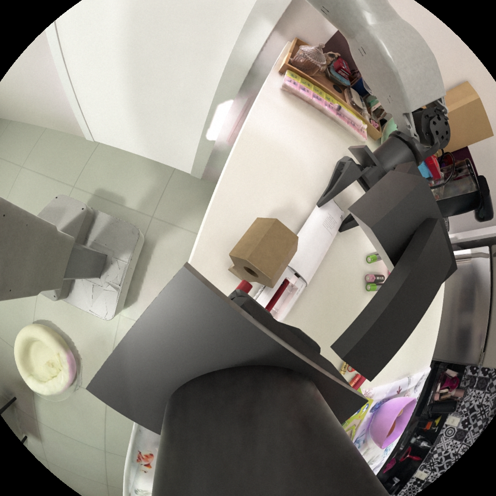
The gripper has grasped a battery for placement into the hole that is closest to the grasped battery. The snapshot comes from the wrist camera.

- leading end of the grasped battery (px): (248,282)
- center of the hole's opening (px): (251,272)
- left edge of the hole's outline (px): (243,266)
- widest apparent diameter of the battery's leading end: 13 px
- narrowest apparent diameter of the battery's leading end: 2 px
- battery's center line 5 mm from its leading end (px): (244,287)
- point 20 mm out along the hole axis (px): (237,291)
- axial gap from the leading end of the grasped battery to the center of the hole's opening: 10.0 mm
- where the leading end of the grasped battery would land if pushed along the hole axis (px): (255,272)
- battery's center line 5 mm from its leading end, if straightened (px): (244,287)
